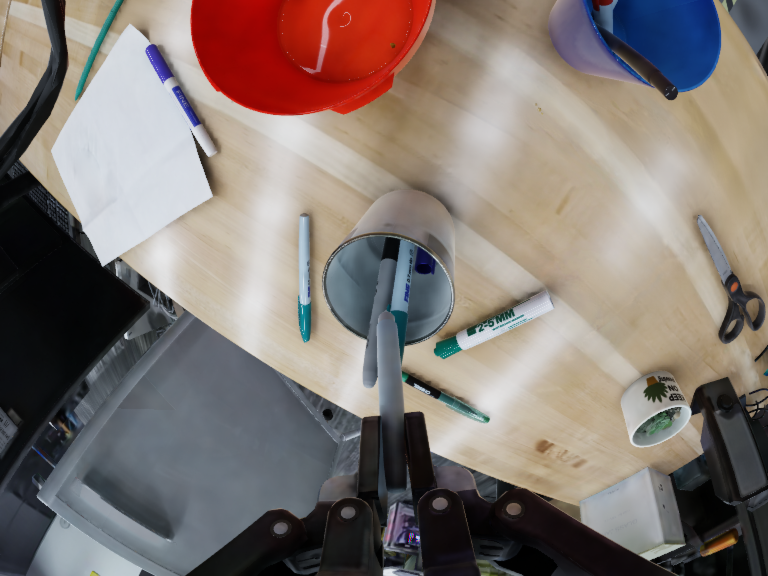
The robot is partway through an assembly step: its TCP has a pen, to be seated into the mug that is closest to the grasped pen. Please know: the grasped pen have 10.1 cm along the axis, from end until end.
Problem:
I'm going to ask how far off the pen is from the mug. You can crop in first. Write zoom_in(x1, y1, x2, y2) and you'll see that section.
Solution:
zoom_in(270, 190, 520, 440)
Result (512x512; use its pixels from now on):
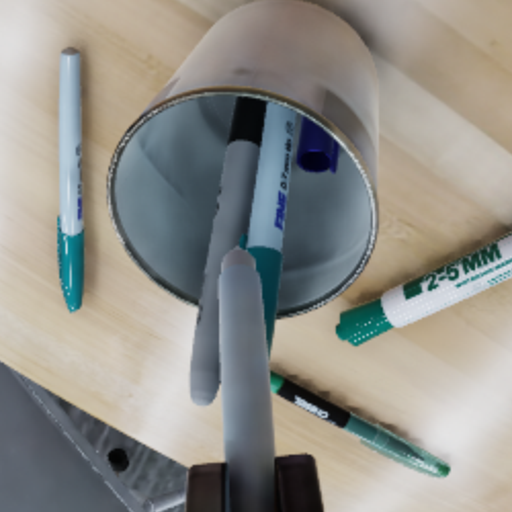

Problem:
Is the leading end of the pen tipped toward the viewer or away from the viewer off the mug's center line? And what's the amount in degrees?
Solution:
5° away

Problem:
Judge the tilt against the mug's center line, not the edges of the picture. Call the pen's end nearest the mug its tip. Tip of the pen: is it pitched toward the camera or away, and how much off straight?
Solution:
Away, 5°
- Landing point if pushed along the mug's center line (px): (241,233)
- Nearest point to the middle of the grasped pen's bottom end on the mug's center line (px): (233,230)
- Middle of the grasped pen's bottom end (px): (237,246)

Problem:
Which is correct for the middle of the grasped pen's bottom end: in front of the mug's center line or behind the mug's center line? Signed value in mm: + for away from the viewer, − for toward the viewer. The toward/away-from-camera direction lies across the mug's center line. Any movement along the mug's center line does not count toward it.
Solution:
4.5
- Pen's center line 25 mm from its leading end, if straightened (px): (216,308)
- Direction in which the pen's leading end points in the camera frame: [-0.03, -0.52, 0.85]
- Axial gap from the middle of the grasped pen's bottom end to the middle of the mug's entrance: 5.7 mm

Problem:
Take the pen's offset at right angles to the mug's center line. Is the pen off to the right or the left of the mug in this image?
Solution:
The right

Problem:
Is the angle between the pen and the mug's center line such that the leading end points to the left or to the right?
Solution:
Left

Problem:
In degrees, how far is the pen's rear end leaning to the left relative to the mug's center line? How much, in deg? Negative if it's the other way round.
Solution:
-12
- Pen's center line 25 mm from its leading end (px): (241,308)
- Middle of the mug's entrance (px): (237,218)
